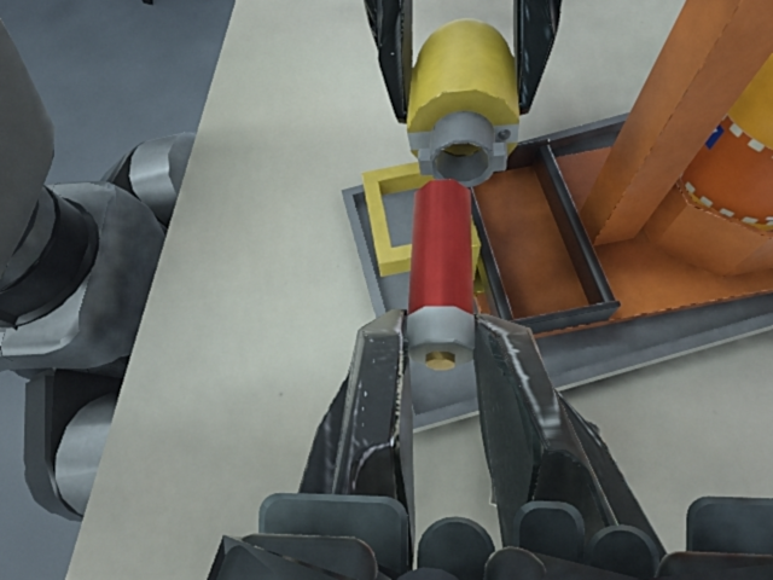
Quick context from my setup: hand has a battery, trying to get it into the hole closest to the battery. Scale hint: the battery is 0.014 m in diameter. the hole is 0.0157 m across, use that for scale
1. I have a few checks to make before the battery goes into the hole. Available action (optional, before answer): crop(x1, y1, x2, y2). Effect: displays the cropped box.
crop(240, 10, 600, 370)
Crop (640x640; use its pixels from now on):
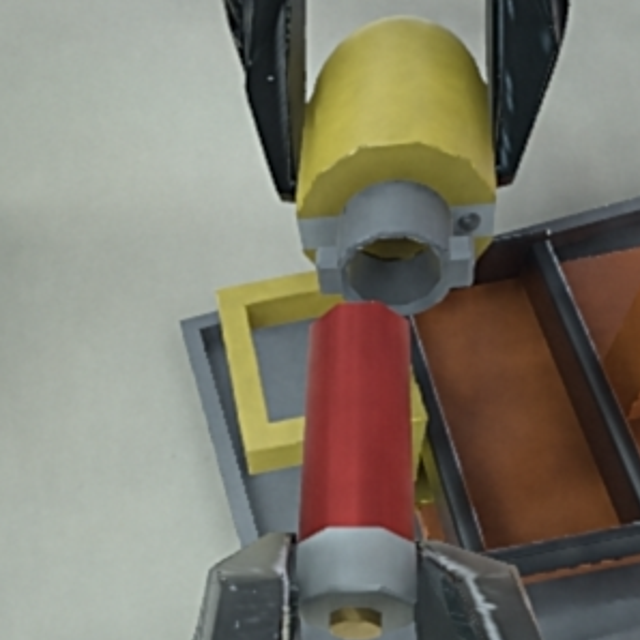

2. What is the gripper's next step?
Shift the battery 5 mm to the right and 10 mm away from the viewer. Then push it straight in.

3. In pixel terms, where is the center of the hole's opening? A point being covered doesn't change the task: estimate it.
[394, 277]

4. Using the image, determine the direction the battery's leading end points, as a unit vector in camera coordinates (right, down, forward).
[0.07, -0.86, 0.51]

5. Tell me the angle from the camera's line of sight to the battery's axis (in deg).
47.7

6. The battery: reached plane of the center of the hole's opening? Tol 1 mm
no

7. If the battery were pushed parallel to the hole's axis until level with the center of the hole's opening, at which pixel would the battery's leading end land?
[363, 229]
